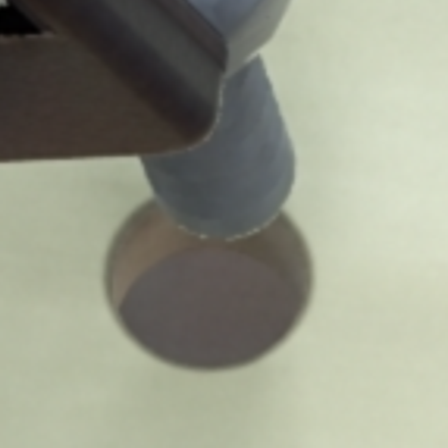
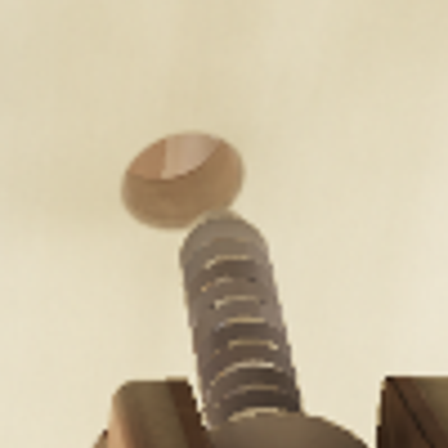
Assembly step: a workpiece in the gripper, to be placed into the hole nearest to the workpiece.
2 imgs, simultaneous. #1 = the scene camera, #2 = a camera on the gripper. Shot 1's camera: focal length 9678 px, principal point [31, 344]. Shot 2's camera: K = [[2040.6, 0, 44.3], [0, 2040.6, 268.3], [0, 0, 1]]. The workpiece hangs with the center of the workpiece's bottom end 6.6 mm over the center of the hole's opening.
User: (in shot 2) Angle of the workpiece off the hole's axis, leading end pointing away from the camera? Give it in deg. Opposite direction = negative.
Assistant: +8.8

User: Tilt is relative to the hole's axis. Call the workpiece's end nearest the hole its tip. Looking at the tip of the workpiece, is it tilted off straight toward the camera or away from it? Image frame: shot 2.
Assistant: Away

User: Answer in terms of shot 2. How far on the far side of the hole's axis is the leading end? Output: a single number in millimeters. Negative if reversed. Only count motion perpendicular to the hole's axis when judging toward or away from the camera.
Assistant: +2.0
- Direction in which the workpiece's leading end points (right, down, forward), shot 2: [-0.03, -0.56, 0.82]
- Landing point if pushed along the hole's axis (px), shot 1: [232, 242]
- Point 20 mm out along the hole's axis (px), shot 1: [207, 130]
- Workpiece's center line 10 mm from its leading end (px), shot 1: [211, 139]
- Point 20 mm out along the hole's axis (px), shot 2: [225, 311]
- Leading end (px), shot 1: [232, 195]

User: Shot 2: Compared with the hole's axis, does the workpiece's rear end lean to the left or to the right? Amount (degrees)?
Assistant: 4.6° left
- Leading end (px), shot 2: [219, 231]
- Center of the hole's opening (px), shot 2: [183, 183]
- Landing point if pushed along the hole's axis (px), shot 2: [205, 191]
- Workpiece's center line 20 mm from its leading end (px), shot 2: [241, 347]
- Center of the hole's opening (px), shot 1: [208, 276]

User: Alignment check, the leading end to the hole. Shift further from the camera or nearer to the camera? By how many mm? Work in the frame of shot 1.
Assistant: 2.4 mm nearer

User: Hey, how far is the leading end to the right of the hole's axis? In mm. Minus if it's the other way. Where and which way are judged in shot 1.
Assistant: +1.5

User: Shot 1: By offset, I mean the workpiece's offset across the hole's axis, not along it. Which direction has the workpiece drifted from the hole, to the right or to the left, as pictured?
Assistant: It has drifted to the right.
